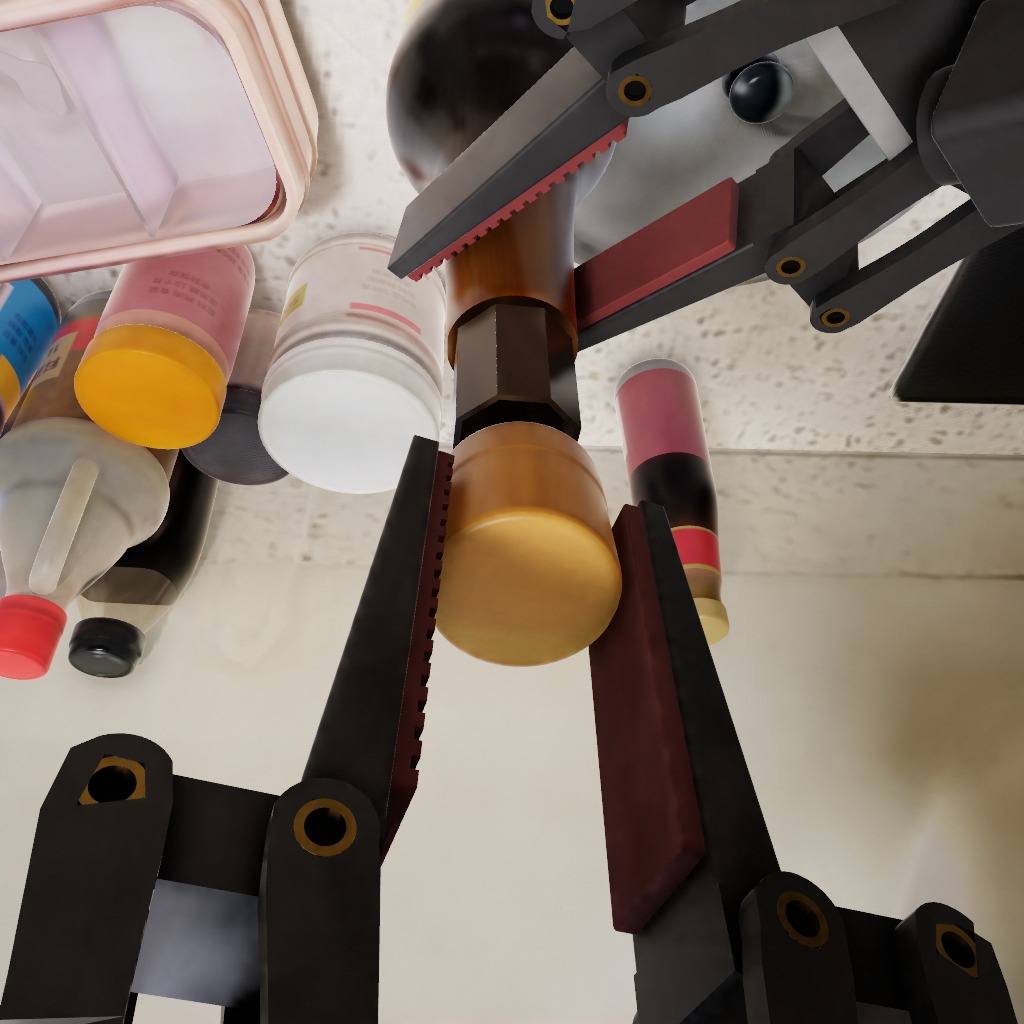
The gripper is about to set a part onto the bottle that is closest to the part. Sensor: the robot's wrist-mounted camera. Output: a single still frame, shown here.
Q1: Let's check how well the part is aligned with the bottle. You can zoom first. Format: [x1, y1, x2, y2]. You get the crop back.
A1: [380, 370, 760, 750]
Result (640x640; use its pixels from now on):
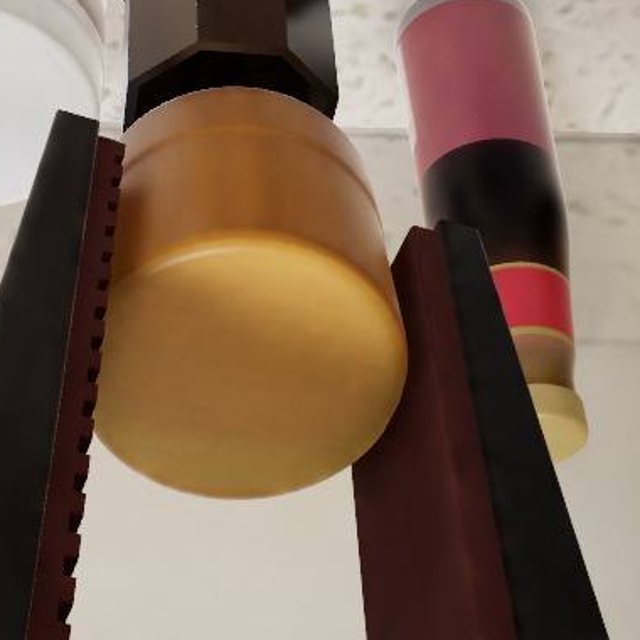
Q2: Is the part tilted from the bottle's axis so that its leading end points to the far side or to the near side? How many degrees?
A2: 19° to the far side
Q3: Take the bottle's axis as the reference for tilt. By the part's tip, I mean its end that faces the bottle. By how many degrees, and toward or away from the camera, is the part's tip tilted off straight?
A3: 19 degrees, away from the camera.
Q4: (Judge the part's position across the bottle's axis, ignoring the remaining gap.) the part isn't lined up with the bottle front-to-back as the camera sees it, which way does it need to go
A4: back, away from the camera
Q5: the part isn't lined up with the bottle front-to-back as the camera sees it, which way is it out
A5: forward, toward the camera
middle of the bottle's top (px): (228, 121)
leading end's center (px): (232, 210)
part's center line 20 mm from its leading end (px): (237, 308)
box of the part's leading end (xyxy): [93, 85, 372, 323]
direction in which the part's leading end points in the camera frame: [-0.02, -0.54, 0.84]
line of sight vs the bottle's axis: 47°
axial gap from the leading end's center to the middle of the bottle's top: 16.2 mm
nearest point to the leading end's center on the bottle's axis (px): (230, 221)
